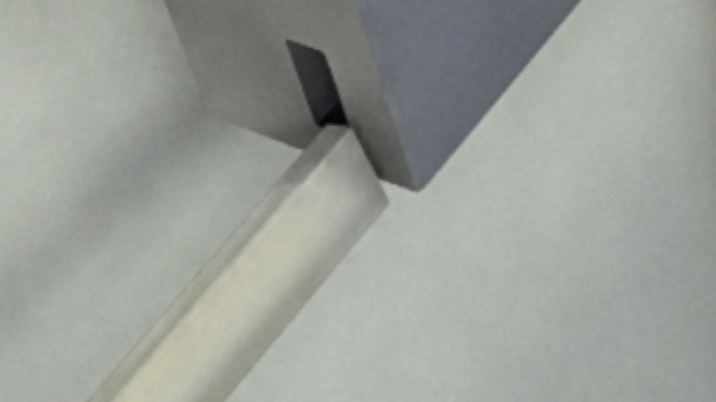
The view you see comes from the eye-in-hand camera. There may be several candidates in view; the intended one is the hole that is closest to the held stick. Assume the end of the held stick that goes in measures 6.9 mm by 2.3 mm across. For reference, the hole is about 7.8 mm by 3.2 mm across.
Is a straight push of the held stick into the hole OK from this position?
No. Swing the held stick's tail end 4° farther from the camera, pivoting on its leading end. Roll it 14° clockwise, as seen from its tail end. Move the held stick 4.9 mm left and 2.2 mm closer to the camera. Then slide it straight in.
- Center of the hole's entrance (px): (319, 89)
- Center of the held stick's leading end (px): (358, 164)
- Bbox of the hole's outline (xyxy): [284, 38, 354, 139]
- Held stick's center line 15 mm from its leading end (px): (218, 324)
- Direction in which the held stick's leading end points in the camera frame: [0.59, -0.69, 0.42]
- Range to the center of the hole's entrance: 16.8 cm
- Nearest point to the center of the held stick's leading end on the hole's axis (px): (310, 100)
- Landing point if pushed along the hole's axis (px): (367, 153)
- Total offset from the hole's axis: 5.4 mm
